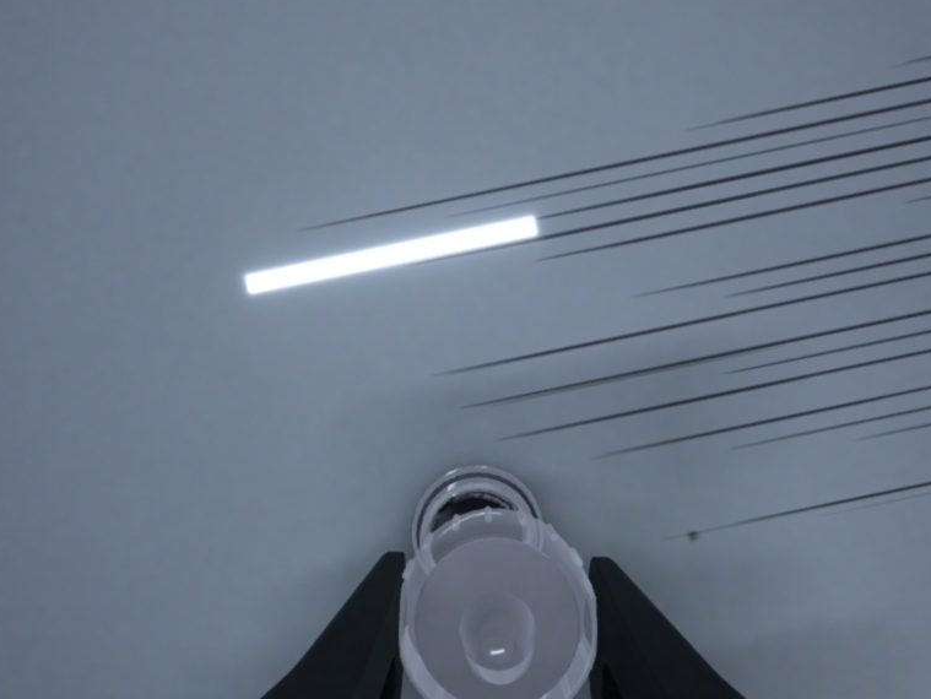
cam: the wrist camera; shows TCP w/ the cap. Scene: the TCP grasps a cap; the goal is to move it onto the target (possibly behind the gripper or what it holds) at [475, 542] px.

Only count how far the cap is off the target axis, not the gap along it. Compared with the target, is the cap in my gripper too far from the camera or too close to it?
It's too close to the camera.

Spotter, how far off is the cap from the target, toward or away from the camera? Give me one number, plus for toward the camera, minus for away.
+1.5 mm

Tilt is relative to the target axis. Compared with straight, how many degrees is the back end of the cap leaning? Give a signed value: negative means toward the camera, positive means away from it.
-6°

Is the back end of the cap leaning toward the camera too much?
Yes

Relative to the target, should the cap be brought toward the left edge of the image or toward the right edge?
It should be brought toward the left edge.
